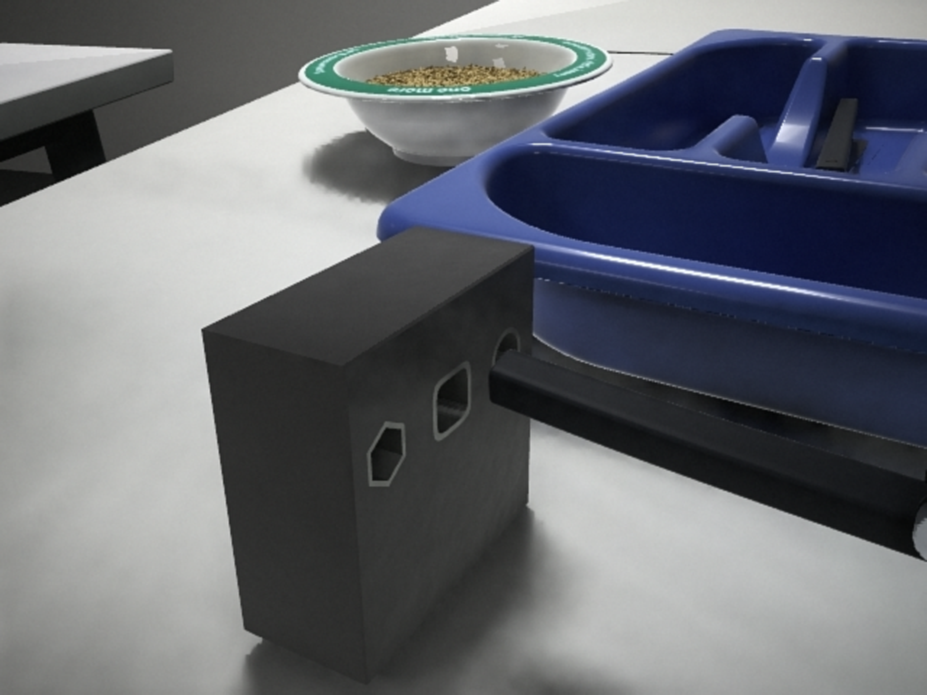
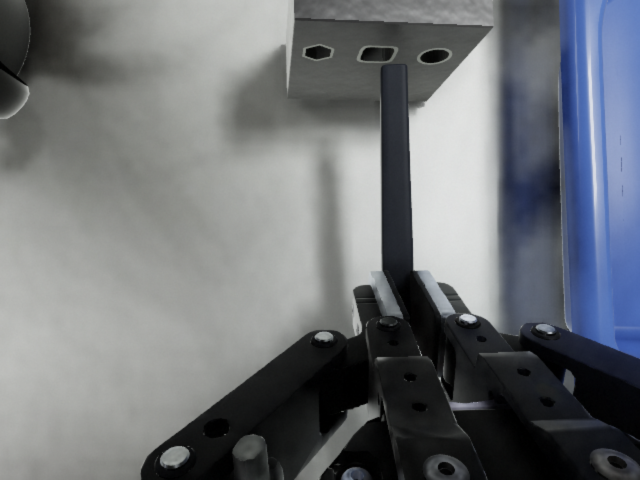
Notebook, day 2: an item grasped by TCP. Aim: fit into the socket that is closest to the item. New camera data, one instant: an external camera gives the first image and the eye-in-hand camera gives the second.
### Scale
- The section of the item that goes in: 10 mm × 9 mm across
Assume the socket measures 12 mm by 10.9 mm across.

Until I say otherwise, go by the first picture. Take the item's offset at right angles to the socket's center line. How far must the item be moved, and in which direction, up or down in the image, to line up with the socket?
7 mm down

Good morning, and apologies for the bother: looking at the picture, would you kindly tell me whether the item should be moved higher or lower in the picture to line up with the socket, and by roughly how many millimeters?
Lower, by 7 mm

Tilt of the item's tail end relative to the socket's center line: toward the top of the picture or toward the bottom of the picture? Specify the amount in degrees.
down, 3.8°

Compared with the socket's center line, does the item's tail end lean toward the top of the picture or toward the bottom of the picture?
down

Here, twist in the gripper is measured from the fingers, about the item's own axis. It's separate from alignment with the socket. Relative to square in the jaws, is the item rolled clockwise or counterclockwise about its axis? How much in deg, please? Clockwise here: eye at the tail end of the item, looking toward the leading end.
counterclockwise, 4.0°

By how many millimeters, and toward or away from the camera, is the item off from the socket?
1 mm away from the camera.

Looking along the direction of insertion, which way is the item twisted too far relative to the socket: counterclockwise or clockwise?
counterclockwise

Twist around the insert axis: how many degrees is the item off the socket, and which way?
9.3°, counterclockwise

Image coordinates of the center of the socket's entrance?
[452, 401]

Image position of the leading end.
[498, 375]

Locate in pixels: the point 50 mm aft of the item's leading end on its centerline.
[756, 458]

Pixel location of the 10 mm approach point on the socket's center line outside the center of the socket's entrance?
[497, 413]

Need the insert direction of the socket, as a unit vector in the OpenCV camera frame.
[-0.87, -0.20, 0.46]

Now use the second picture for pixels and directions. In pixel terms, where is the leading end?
[393, 67]

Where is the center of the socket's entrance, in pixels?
[377, 54]

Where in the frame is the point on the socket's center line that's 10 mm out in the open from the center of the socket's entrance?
[377, 80]

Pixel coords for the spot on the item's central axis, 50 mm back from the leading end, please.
[396, 202]

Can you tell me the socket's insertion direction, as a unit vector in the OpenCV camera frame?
[-0.02, -1.00, 0.07]

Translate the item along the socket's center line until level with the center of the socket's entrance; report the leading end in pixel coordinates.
[392, 47]

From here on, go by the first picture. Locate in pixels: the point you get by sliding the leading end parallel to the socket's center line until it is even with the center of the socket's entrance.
[464, 367]
